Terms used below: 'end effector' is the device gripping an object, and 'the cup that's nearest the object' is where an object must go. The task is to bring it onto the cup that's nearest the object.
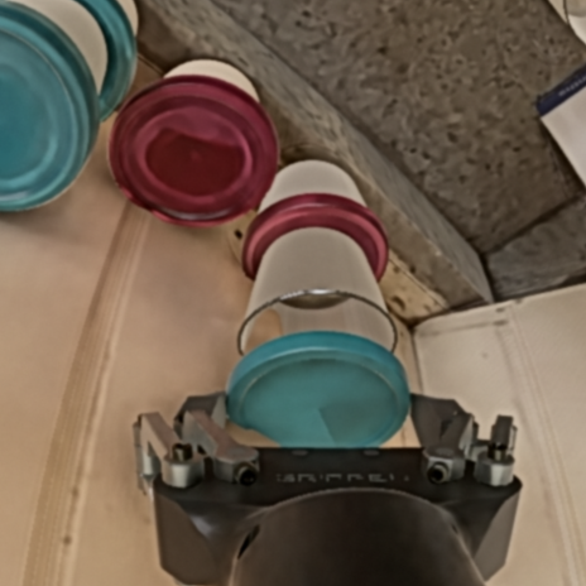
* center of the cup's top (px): [317, 347]
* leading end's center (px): [318, 398]
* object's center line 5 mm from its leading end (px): [318, 407]
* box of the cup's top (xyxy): [237, 291, 397, 390]
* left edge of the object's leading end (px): [226, 401]
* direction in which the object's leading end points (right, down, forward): [0.00, -0.67, 0.75]
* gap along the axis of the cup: 29 mm
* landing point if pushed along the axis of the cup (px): [315, 346]
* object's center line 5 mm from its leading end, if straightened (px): [318, 407]
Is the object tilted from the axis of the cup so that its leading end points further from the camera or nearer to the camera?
further
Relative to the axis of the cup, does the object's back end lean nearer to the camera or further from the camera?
nearer
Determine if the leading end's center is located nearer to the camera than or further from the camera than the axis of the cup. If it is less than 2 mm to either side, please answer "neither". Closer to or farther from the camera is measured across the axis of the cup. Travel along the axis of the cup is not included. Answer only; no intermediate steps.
neither
